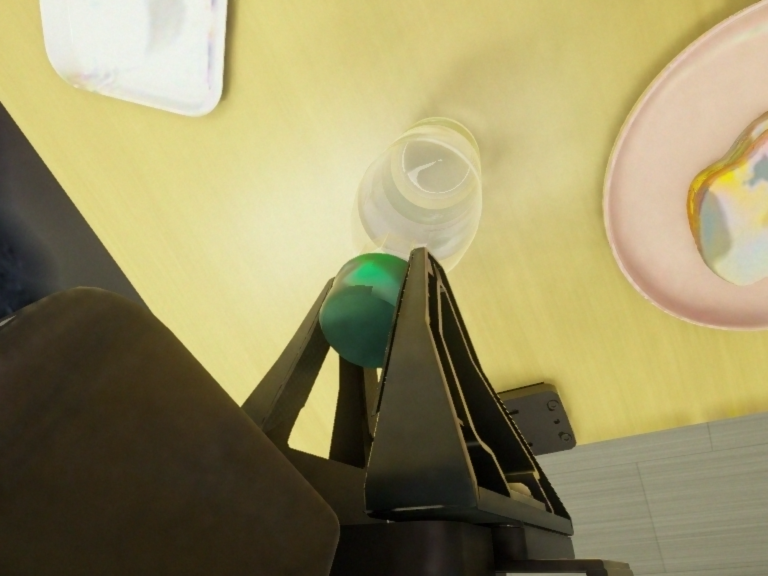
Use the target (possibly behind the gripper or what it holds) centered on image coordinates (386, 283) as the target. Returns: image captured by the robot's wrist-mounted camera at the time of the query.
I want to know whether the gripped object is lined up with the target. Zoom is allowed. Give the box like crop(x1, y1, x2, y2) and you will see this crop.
crop(270, 200, 430, 360)
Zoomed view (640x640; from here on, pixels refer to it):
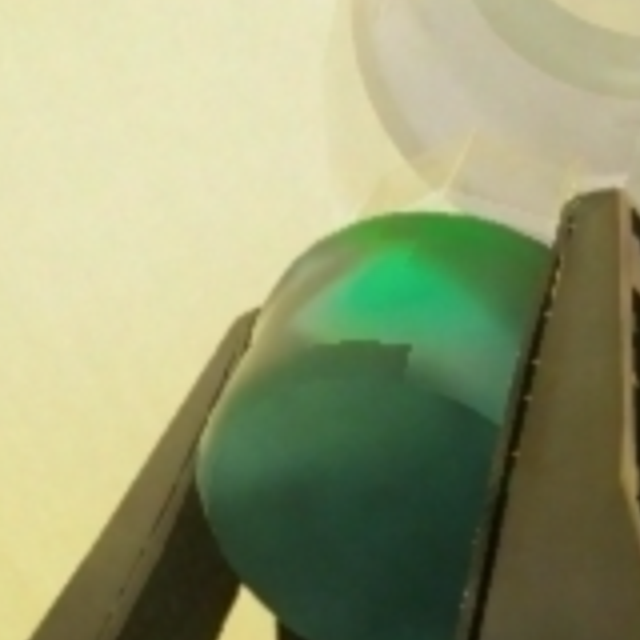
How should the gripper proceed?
Swing the gripped object's rear end 8 degrees toward the camera, pivoting on its leading end. Shift the gripped object 0.24 cm toward the camera. Then guide it straight on.
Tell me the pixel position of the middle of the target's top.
[467, 332]
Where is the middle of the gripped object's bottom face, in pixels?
[449, 386]
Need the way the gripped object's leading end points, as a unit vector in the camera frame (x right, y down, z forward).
[0.22, -0.55, 0.80]
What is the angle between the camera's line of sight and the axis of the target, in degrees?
27 degrees
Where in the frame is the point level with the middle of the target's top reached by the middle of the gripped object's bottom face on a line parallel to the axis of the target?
[460, 357]
